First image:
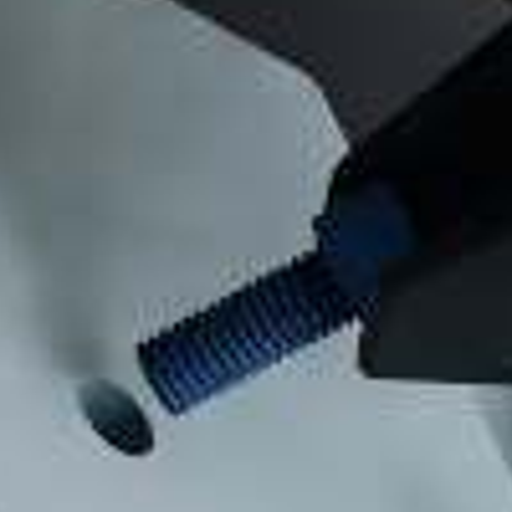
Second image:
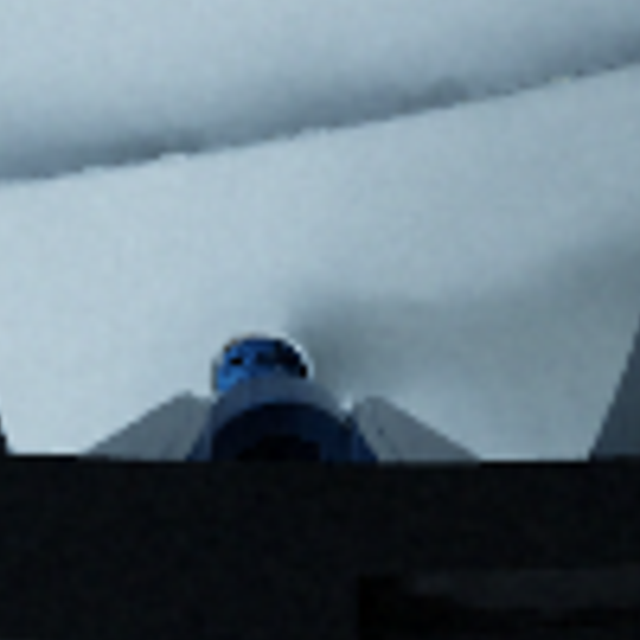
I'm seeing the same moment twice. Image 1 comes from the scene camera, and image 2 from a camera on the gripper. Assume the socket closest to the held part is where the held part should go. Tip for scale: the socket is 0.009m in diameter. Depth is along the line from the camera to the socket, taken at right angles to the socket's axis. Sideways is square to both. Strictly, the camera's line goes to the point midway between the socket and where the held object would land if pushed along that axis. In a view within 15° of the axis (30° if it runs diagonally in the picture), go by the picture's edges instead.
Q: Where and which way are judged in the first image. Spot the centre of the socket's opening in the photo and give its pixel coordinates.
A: [116, 414]
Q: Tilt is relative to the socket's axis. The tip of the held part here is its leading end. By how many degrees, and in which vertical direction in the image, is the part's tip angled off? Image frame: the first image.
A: 11° up
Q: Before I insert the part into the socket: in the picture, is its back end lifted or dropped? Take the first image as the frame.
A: Dropped
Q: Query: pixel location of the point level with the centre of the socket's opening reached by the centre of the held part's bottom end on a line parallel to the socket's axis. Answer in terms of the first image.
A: [117, 413]
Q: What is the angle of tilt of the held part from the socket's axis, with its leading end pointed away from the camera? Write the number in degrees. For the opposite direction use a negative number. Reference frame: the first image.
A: -18
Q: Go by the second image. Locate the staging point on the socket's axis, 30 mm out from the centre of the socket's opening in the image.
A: [252, 349]
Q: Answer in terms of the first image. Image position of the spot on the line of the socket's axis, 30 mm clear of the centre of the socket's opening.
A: [343, 224]
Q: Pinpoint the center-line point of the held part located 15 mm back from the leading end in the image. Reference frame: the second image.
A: [272, 424]
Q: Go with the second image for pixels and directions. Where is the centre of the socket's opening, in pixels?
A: [261, 377]
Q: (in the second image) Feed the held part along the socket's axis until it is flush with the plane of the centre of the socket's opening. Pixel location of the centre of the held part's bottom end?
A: [263, 379]
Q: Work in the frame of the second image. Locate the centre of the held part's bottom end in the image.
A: [262, 375]
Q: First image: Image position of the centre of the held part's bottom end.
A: [155, 381]
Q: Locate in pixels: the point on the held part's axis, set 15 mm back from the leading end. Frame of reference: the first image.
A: [295, 306]
